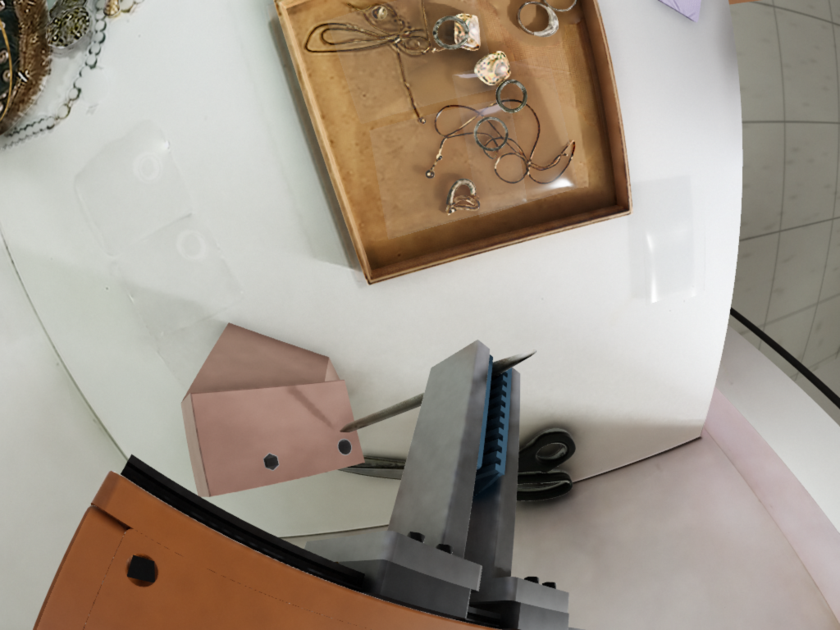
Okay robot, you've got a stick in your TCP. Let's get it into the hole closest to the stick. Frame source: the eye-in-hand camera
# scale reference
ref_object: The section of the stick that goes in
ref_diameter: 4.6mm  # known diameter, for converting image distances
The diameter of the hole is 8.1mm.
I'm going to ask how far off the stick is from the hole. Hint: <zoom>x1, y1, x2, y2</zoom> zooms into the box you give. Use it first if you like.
<zoom>290, 370, 390, 470</zoom>
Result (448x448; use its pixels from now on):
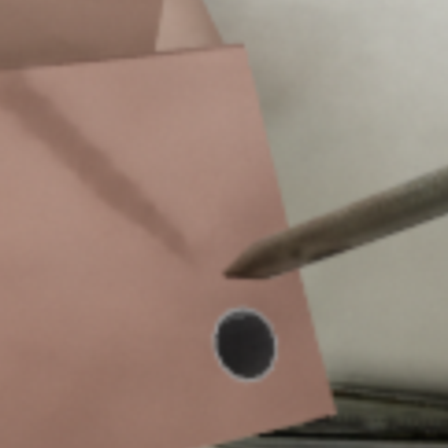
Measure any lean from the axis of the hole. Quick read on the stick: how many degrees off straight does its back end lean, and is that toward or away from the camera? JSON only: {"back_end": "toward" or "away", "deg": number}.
{"back_end": "toward", "deg": 3}
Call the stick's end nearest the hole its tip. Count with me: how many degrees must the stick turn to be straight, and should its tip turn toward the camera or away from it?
3 degrees, toward the camera.
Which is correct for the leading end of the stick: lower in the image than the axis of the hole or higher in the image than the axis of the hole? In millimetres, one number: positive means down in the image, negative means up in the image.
-8.5
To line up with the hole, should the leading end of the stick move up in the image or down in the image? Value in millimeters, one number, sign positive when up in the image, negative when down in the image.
-8.5
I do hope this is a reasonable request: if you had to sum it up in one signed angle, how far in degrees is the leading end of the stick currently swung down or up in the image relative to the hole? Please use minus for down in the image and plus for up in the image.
-2°
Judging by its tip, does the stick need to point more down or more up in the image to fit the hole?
up
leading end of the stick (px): (226, 273)
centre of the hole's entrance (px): (245, 344)
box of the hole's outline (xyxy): [216, 310, 274, 378]
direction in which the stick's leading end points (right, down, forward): [-0.61, 0.40, 0.68]
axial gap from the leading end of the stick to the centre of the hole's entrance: 2.5 mm
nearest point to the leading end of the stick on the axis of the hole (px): (257, 341)
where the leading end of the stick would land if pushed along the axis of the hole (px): (215, 277)
